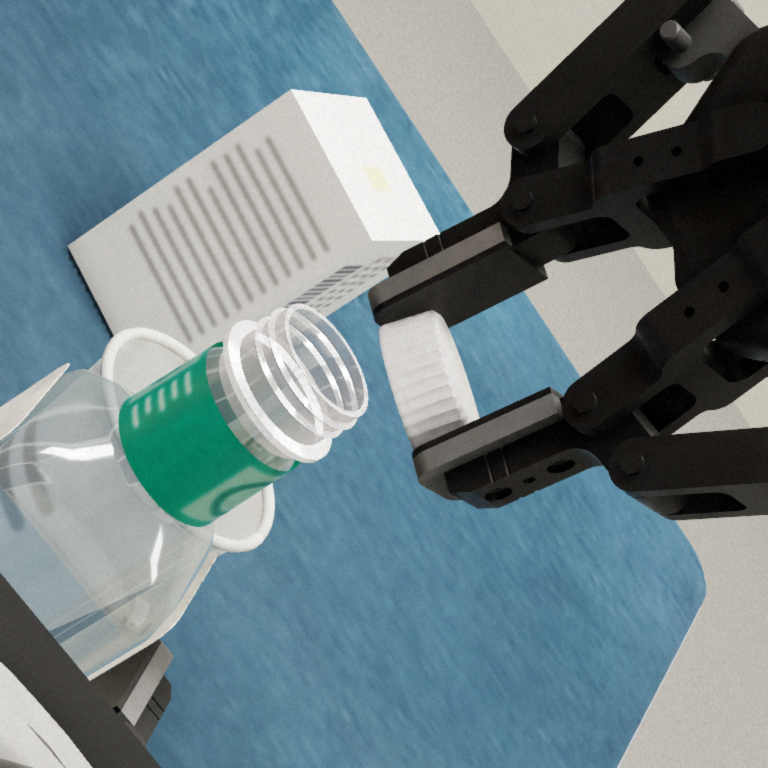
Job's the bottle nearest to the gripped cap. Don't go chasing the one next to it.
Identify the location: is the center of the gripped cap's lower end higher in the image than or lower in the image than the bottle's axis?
lower
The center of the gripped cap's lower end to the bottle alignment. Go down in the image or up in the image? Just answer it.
up
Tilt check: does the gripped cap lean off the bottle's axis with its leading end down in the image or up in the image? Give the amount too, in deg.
14° up
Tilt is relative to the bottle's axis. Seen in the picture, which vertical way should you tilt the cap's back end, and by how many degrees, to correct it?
Up, 14°
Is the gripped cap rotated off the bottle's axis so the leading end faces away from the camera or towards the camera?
towards
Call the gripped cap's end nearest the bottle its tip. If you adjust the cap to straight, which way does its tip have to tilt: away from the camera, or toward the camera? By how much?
Away from the camera, 16 degrees
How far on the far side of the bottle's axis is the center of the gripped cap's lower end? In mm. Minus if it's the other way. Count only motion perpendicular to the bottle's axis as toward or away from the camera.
4
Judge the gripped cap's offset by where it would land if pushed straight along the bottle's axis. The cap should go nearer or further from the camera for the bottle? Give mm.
Nearer, 4 mm.
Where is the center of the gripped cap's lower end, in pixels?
(405, 401)
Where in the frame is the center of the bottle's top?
(327, 359)
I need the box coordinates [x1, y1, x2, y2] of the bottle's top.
[284, 303, 367, 416]
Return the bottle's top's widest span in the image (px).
131
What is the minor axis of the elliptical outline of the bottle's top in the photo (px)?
53
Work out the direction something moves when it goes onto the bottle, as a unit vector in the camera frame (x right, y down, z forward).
[-0.78, 0.49, 0.39]
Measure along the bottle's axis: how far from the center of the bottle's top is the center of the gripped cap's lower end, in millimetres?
9 mm
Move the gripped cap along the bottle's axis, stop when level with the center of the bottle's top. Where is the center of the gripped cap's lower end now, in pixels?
(373, 421)
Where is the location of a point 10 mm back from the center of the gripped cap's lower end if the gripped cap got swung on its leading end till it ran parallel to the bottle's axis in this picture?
(439, 380)
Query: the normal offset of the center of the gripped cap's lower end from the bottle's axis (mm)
18
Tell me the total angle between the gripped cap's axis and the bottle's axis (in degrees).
21
